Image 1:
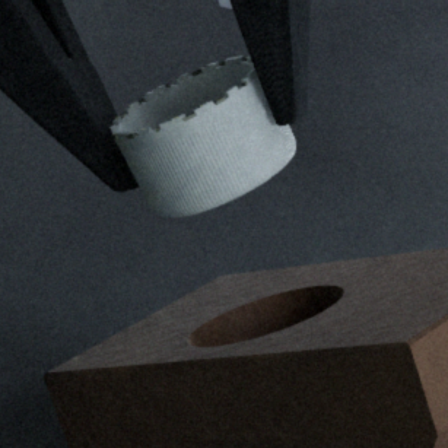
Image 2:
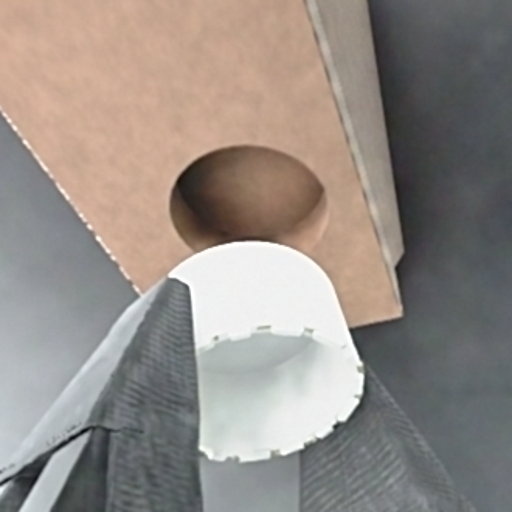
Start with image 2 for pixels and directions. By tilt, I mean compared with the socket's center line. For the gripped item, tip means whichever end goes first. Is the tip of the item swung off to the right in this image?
No.
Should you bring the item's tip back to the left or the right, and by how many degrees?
The right, 10°
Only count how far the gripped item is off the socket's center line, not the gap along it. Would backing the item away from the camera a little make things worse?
No
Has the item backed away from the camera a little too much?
No
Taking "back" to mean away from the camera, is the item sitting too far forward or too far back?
too far forward
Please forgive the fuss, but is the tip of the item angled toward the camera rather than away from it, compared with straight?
No
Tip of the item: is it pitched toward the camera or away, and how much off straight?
Away, 4°
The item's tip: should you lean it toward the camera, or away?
toward
